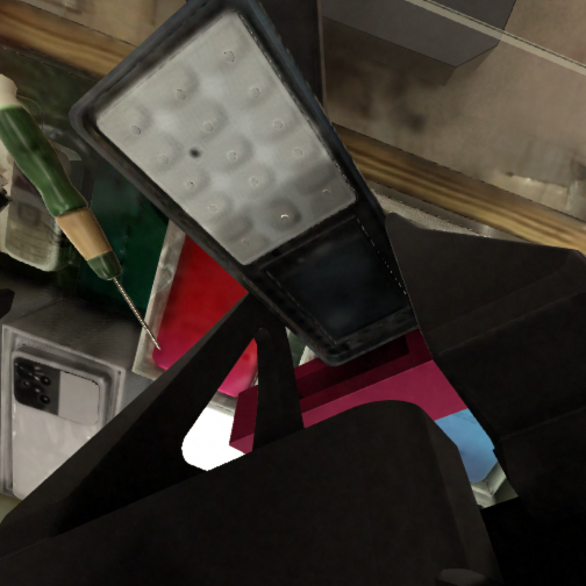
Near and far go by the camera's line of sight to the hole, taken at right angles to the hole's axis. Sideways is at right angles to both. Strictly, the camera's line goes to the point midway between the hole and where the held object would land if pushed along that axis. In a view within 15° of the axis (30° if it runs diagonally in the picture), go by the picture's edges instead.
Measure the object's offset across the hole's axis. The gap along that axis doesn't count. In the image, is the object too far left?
No
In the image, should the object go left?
Yes
